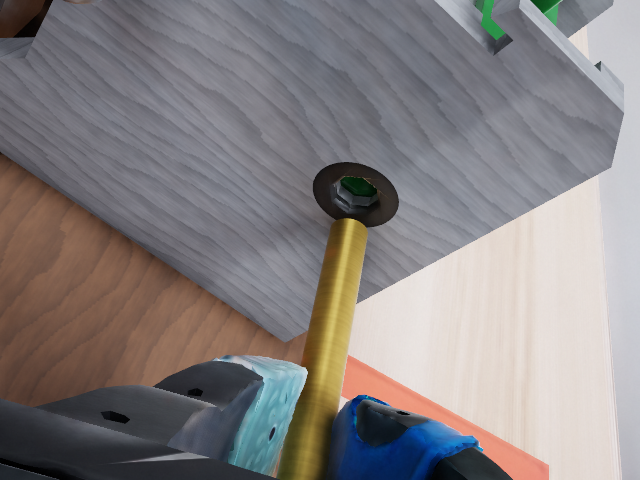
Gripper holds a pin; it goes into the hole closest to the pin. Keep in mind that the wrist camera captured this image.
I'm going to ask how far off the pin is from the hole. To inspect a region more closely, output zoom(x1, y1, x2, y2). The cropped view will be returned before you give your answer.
zoom(220, 130, 460, 370)
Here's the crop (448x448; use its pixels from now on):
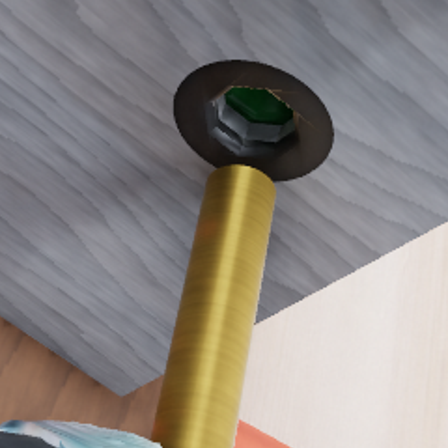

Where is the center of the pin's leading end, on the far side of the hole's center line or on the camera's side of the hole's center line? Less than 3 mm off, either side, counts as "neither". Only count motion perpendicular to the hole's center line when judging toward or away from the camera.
far side

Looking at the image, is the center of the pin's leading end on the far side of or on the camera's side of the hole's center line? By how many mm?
7.9 mm to the far side

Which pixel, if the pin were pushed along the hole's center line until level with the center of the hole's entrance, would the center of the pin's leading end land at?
(246, 172)

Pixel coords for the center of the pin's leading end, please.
(241, 185)

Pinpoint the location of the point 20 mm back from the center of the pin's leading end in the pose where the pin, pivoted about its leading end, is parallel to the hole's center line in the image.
(189, 322)

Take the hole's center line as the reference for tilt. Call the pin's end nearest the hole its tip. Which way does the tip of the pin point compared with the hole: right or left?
Left

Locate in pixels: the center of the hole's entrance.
(253, 122)

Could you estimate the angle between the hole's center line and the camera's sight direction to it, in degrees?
46

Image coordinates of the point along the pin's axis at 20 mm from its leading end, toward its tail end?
(213, 329)
